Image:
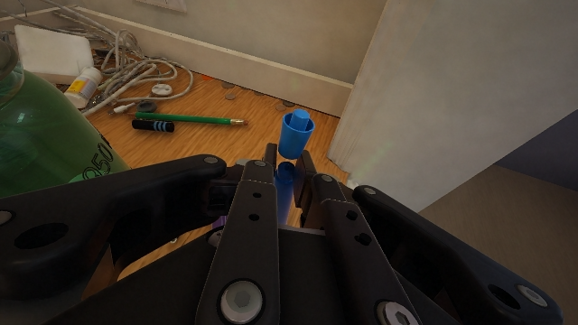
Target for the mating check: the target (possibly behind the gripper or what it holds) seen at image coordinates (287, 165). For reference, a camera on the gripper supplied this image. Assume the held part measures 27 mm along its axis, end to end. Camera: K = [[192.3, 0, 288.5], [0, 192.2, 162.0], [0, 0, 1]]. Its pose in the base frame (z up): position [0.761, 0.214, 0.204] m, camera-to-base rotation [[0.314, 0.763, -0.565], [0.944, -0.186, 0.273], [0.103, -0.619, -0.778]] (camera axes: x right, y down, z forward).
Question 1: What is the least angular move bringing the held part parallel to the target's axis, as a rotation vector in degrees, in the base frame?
[9, 3, 0]

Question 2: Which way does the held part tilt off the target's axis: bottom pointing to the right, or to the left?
left

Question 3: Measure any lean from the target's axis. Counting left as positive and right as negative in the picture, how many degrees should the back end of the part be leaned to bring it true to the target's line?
7°

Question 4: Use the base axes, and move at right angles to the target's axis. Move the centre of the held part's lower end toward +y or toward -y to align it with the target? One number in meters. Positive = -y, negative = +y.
-0.0001

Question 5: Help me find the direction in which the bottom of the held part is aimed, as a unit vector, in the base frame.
[0.05, -0.16, -0.99]

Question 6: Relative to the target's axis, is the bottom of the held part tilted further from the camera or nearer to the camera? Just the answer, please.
nearer

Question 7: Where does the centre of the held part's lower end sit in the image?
[289, 151]

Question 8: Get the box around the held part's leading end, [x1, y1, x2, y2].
[277, 143, 300, 160]

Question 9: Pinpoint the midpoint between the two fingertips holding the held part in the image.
[285, 160]

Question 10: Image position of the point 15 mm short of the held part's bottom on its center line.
[295, 132]

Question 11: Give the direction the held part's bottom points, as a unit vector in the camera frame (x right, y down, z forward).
[-0.23, 0.68, 0.69]

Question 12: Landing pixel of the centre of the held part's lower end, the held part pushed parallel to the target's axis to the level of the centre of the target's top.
[287, 165]

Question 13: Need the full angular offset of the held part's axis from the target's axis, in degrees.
10

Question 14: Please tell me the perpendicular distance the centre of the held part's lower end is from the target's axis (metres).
0.0004
